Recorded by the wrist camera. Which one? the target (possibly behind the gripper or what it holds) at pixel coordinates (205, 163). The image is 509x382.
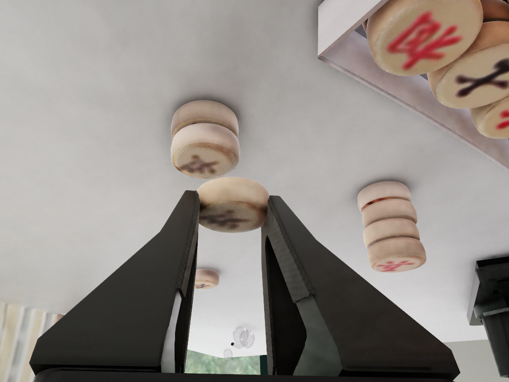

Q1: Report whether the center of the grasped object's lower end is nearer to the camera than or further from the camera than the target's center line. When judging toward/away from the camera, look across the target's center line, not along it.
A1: nearer
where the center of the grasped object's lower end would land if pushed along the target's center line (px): (232, 157)

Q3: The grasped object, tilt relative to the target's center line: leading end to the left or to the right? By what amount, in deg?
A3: 1 degree right
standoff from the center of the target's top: 15.5 mm

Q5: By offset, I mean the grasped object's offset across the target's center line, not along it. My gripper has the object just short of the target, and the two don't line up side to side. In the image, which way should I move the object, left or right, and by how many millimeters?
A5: Left, 10.1 mm
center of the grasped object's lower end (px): (232, 193)

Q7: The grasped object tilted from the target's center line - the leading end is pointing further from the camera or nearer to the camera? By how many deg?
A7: 0 degrees
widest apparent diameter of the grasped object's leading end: 74 px
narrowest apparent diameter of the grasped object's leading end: 36 px
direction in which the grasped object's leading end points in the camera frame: [0.01, -0.85, 0.52]
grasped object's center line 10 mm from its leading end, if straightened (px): (232, 219)
